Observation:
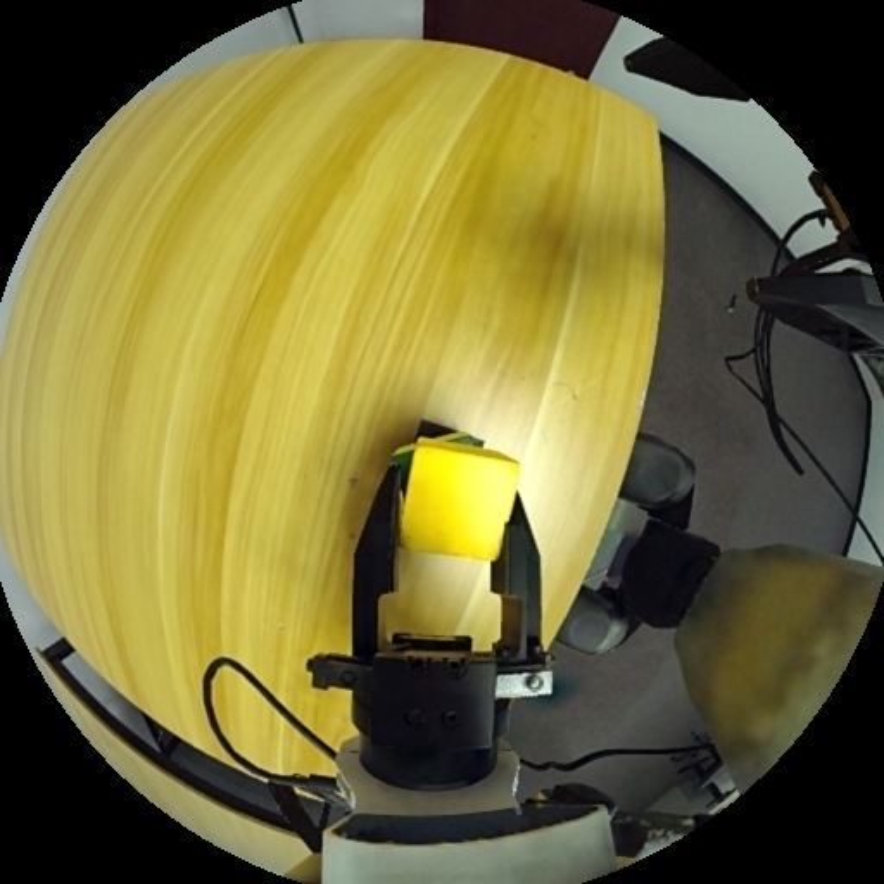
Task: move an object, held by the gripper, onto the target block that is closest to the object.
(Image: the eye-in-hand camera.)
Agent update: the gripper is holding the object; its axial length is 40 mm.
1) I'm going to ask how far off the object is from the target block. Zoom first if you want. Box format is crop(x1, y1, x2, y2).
crop(300, 350, 530, 580)
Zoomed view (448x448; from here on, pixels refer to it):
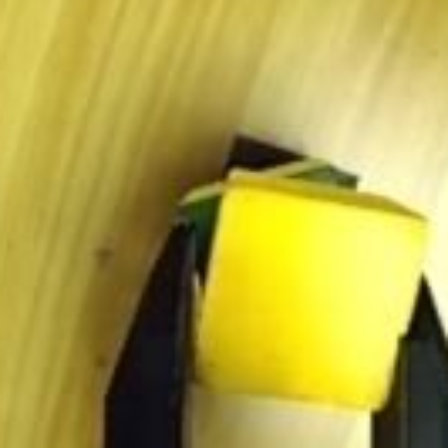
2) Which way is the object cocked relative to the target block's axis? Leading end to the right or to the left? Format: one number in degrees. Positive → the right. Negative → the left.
0
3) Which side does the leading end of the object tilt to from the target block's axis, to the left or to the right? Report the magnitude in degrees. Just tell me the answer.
0°
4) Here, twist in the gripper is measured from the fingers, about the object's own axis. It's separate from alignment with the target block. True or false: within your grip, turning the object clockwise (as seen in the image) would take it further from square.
True
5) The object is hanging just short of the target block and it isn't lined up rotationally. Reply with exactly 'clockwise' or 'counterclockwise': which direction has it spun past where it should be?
clockwise
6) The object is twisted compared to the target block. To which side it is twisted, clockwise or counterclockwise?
Clockwise
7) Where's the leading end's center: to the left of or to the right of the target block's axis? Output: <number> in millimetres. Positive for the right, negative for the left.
4.2
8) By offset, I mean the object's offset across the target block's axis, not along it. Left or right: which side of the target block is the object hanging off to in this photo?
right
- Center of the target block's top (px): (277, 262)
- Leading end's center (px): (294, 260)
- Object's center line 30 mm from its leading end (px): (305, 291)
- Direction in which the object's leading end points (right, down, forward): [-0.04, -0.07, 1.00]
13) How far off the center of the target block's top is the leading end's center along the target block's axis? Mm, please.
Unclear from nearly end-on: about 0 to 5 mm. A look from the side would settle it.
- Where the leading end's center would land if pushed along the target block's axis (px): (294, 260)
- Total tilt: 1°
